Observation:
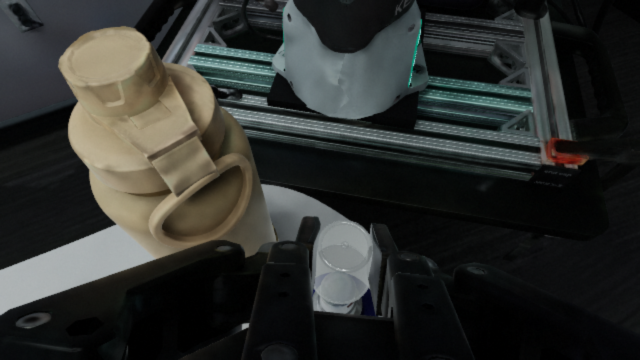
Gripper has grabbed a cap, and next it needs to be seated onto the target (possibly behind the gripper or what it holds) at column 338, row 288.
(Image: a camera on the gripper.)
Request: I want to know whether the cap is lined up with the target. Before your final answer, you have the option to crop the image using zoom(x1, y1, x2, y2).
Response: zoom(290, 220, 400, 330)
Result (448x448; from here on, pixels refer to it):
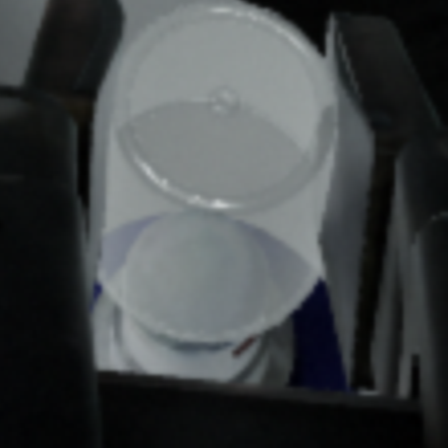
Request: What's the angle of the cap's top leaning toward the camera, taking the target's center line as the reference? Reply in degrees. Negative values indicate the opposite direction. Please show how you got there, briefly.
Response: If it were straight, the cap would be seen about 18° from end-on
It's seen about 18° from end-on
Its top leans 18 - 18 = 0°
Answer: 0
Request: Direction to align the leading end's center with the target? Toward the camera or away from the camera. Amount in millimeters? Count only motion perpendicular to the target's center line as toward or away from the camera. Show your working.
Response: Leading end at (205, 215), target at (196, 279)
Gap along the axis ≈ 18.3 mm
Pushed straight on, it lands at (199, 263)
Its miss has a component of 16.0 px away from the camera
Scale that way ≈ 8.39 px/mm
Offset = 16.0 / 8.39 = 1.9 mm
Answer: toward, 1.9 mm
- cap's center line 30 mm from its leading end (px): (222, 114)
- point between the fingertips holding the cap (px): (216, 91)
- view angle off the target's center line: 16 degrees
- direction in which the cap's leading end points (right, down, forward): [-0.01, 0.52, 0.85]
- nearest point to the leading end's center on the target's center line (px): (202, 232)
